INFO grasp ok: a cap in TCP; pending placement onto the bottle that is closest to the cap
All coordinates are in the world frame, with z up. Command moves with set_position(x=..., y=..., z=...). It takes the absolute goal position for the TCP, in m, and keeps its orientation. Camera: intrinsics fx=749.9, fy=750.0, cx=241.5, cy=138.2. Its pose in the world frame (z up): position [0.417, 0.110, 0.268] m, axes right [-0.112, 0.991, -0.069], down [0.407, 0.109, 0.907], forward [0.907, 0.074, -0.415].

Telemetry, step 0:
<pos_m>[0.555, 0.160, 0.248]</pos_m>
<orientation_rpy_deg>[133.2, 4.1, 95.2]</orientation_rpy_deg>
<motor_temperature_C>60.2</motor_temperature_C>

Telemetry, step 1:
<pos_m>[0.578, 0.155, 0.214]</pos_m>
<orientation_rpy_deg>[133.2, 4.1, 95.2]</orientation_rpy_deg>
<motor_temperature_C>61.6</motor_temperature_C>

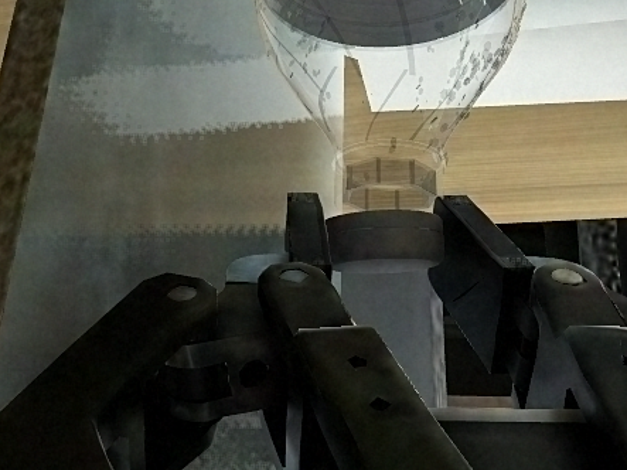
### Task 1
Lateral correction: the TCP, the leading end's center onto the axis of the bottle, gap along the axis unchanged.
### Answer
set_position(x=0.580, y=0.157, z=0.214)
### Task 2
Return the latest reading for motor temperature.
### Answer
61.6 C
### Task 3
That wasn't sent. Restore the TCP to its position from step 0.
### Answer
set_position(x=0.555, y=0.160, z=0.248)
